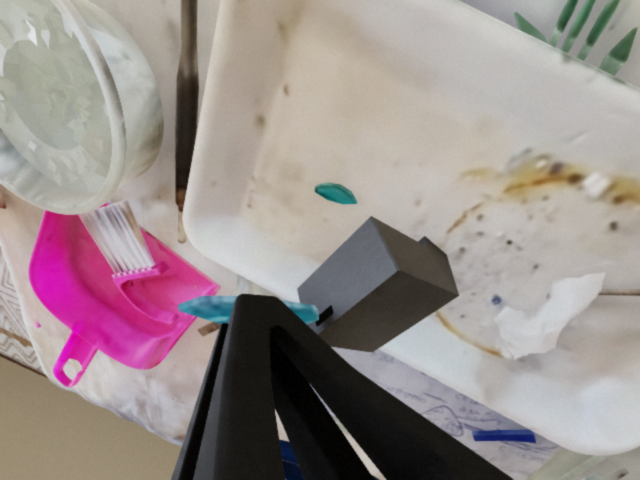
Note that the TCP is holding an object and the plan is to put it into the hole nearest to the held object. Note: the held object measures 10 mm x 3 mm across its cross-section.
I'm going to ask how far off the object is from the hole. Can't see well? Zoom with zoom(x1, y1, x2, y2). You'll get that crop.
zoom(270, 250, 370, 350)
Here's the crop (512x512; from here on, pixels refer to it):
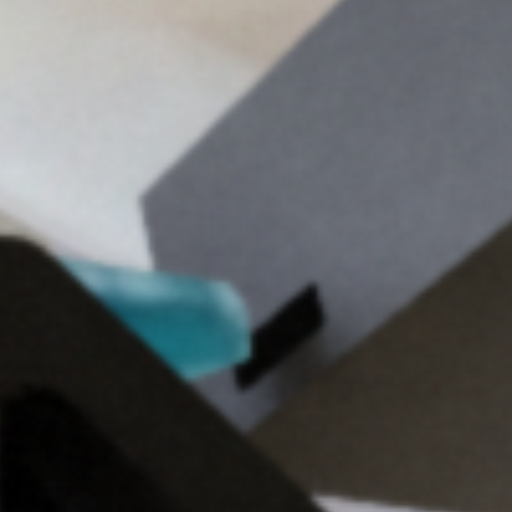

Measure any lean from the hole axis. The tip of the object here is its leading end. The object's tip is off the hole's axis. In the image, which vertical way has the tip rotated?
Up

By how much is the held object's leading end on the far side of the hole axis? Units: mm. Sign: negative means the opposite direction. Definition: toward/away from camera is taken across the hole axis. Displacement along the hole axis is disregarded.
-0.2

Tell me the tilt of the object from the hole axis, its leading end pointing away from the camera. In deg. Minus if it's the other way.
1

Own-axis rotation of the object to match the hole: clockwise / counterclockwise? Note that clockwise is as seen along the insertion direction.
Clockwise

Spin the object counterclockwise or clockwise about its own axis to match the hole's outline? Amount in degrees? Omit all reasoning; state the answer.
Clockwise, 21°

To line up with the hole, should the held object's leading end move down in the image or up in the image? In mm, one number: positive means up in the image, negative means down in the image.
0.4

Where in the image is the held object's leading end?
(246, 337)

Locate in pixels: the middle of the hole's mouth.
(276, 338)

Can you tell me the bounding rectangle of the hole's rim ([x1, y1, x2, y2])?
[229, 280, 326, 396]

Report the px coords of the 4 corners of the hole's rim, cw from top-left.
(229, 352), (314, 280), (326, 324), (239, 396)

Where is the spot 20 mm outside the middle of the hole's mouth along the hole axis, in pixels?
(61, 291)

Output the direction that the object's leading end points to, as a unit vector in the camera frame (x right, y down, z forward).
[0.77, 0.22, 0.60]

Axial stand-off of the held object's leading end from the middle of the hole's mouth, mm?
3.0 mm

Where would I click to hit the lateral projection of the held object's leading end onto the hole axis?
(246, 332)

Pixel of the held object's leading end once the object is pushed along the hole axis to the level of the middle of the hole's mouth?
(276, 343)
